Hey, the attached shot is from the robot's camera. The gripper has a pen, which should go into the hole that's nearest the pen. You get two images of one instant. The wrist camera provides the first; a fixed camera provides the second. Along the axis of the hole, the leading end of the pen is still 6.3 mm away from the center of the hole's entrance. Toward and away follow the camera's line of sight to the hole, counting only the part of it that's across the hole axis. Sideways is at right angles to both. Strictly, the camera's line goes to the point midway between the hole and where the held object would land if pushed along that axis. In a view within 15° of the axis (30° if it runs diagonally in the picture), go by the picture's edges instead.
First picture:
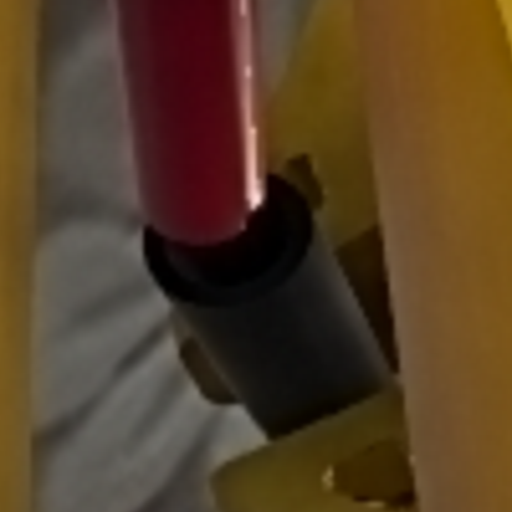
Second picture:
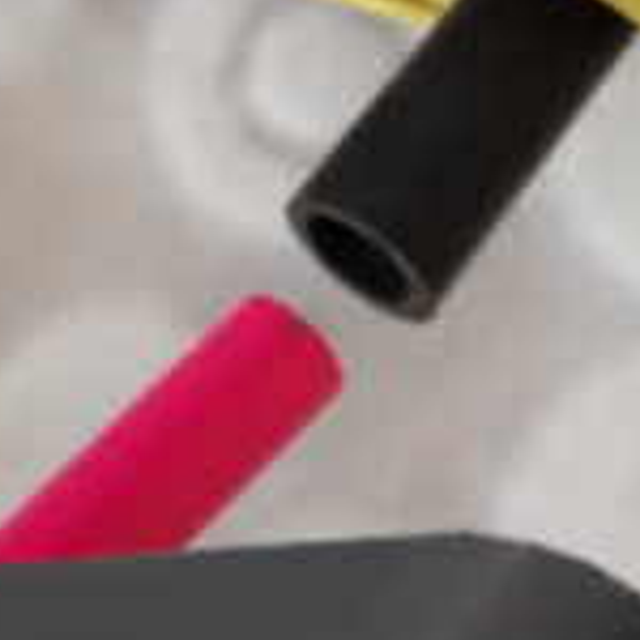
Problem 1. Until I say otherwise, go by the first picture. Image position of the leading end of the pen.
(200, 190)
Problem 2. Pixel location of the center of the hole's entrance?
(227, 235)
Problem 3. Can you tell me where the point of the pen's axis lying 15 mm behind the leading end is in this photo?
(190, 70)
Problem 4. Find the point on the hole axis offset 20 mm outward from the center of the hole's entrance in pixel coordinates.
(138, 79)
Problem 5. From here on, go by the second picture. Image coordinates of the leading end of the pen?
(290, 349)
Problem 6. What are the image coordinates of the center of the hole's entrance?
(358, 261)
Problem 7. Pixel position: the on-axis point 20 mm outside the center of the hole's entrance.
(127, 558)
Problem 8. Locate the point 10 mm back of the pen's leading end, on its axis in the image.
(159, 474)
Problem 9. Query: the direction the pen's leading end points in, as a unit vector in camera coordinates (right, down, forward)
[0.57, -0.52, 0.64]
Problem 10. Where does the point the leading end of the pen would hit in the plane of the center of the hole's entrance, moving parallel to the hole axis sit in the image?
(358, 261)
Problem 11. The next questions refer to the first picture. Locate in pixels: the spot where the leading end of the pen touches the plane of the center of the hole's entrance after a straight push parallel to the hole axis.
(226, 235)
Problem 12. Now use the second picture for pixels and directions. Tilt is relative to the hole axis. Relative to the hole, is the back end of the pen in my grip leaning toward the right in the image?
No
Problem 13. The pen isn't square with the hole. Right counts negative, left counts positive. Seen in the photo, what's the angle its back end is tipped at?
8°
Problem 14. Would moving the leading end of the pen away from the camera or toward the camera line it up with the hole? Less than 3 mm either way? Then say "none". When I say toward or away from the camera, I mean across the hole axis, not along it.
none
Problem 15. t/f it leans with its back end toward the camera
true
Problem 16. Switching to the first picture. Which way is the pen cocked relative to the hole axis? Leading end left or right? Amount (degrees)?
10 degrees left
